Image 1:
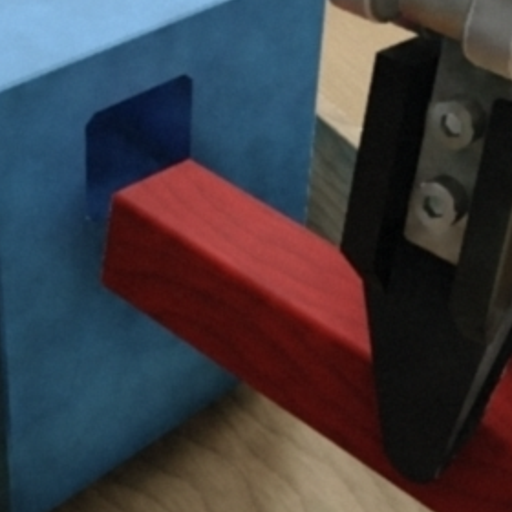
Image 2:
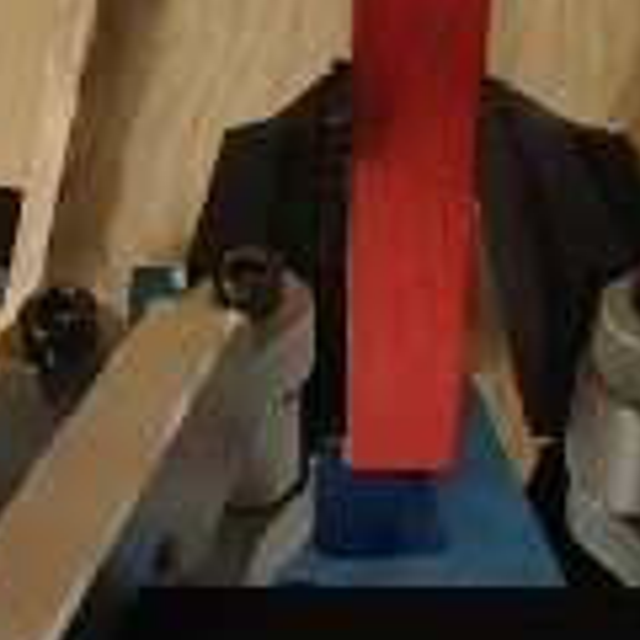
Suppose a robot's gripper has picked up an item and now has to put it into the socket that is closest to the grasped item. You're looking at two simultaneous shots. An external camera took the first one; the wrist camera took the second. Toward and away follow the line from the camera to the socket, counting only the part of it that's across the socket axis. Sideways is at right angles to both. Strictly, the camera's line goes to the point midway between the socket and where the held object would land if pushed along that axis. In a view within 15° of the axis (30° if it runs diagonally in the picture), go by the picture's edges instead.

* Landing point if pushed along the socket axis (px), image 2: [393, 467]
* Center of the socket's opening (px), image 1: [140, 148]
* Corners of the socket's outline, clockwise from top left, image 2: [300, 457], [421, 454], [454, 554], [317, 561]
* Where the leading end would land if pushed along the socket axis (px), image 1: [115, 198]
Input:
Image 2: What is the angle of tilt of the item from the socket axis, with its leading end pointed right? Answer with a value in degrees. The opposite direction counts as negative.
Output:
6
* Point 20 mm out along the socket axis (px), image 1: [223, 208]
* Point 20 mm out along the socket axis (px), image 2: [390, 403]
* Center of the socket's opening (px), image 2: [373, 503]
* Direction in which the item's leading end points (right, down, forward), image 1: [-0.79, -0.39, 0.47]
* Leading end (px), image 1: [141, 218]
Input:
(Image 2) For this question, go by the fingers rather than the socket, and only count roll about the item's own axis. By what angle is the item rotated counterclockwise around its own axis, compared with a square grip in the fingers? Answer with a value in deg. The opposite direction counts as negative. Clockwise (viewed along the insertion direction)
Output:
2
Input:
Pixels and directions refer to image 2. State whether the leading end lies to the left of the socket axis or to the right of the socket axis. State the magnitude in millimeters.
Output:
2.2 mm right
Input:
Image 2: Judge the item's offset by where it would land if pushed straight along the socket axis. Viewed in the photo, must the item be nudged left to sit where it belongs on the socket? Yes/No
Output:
Yes
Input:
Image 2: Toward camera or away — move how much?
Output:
8.8 mm toward the camera.
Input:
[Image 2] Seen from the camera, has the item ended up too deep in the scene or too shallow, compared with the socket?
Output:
Too deep
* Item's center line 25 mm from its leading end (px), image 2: [403, 309]
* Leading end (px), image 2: [398, 436]
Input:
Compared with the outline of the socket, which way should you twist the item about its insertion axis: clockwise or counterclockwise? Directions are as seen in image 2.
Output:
Twist it counterclockwise.
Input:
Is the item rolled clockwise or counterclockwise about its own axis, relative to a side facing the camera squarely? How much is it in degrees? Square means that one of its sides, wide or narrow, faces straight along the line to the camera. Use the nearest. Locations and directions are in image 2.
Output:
6° counterclockwise
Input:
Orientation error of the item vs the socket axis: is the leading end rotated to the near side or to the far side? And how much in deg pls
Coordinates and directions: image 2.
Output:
1° to the far side
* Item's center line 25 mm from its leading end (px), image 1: [261, 295]
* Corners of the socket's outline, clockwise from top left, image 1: [84, 117], [193, 70], [189, 175], [86, 227]
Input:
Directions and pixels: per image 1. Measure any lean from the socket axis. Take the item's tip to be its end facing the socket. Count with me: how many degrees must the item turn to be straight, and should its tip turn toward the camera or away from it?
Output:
5 degrees, away from the camera.
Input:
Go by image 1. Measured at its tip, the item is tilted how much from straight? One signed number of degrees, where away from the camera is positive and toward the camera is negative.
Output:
-5°
